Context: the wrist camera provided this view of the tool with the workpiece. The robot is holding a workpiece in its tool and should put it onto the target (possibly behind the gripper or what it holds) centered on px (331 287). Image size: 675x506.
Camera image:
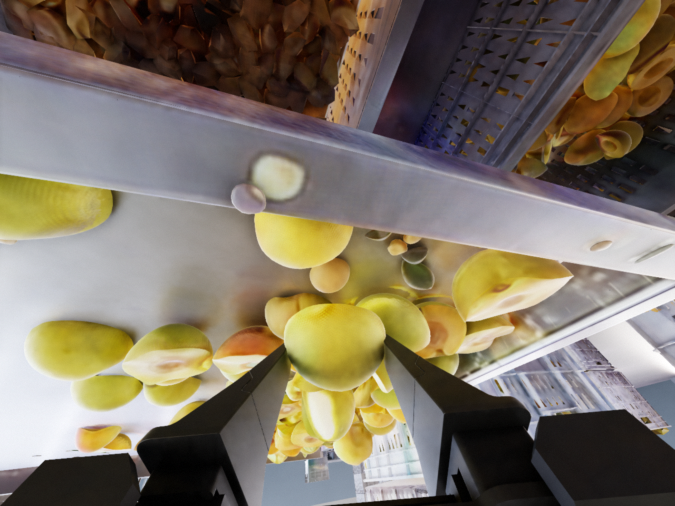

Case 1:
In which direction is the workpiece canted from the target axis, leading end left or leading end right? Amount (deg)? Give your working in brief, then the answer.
Leading end at (334, 335)
30 mm back along its center line: (336, 381)
If it were straight, that would be at (340, 387)
The difference has a component of 3.0 px left
At about 1.84 px/mm, that's 3.0 / 1.84 = 1.6 mm
Its tail end leans asin(1.6 / 30) = 3° that way, so its leading end points right
Answer: 3° right
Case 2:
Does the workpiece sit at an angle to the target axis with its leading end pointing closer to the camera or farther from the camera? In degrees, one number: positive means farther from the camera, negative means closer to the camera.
16
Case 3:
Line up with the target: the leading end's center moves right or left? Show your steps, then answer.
Leading end at (334, 335), target at (331, 287)
Gap along the axis ≈ 32.8 mm
Pushed straight on, it lands at (329, 293)
Its miss has a component of 2.6 px left
Scale that way ≈ 1.36 px/mm
Offset = 2.6 / 1.36 = 1.9 mm
Answer: right
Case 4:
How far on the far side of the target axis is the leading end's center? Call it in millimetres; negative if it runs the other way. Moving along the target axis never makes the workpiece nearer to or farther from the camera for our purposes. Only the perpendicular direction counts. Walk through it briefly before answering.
Leading end at (334, 335), target at (331, 287)
Gap along the axis ≈ 32.8 mm
Pushed straight on, it lands at (329, 293)
Its miss has a component of 5.3 px farther from the camera
Scale that way ≈ 0.78 px/mm
Offset = 5.3 / 0.78 = 6.8 mm
Answer: 6.8
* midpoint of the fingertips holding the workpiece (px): (336, 342)
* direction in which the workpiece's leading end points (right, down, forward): [-0.05, -0.50, 0.86]
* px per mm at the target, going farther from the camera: 0.8
